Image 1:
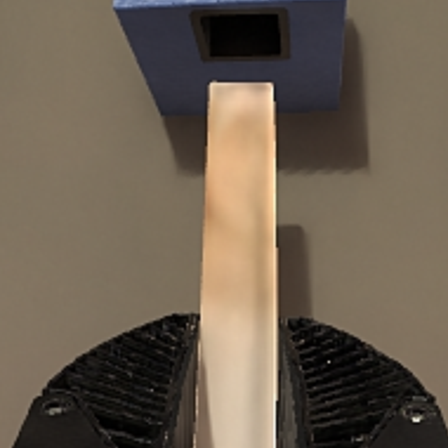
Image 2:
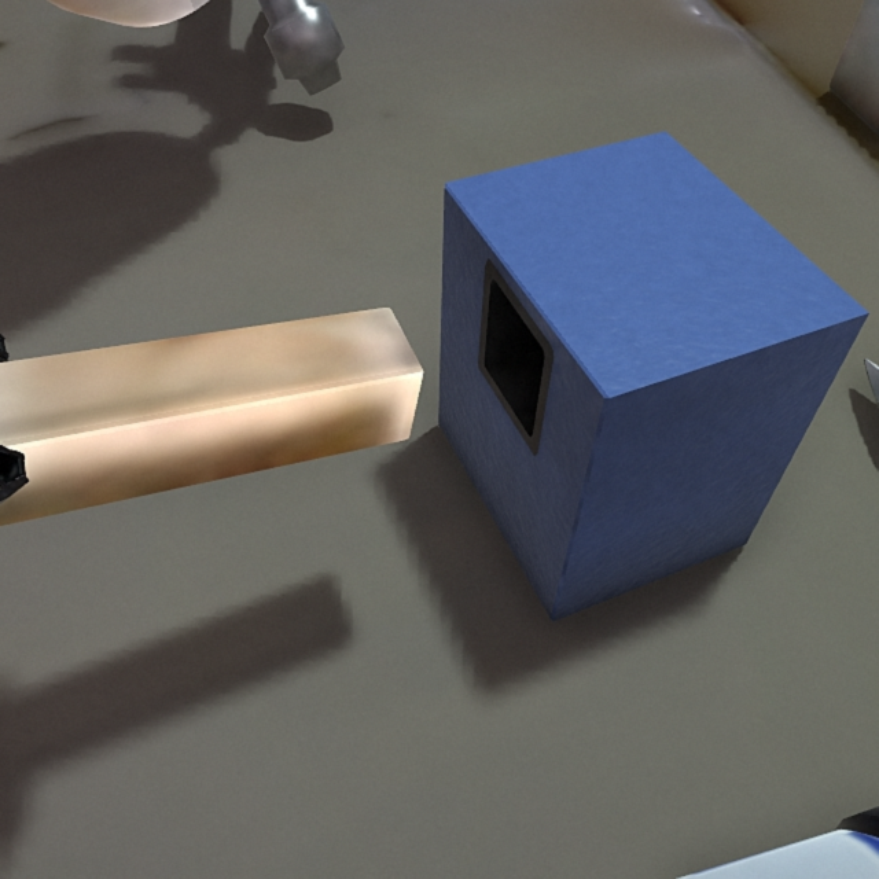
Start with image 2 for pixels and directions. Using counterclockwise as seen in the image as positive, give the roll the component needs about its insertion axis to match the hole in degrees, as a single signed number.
3

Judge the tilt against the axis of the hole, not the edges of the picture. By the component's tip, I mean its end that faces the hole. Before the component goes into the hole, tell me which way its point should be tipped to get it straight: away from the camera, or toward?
Toward

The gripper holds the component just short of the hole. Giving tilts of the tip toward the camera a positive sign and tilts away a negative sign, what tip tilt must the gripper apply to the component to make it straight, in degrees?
+6°

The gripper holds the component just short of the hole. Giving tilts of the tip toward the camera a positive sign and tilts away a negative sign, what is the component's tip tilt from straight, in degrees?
-6°

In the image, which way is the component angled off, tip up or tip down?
Tip down

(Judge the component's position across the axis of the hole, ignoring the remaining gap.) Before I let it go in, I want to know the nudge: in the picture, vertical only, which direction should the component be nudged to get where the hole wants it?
Down

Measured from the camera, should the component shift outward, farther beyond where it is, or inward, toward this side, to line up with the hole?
Outward

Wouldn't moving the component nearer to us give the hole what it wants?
No

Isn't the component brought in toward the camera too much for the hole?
Yes
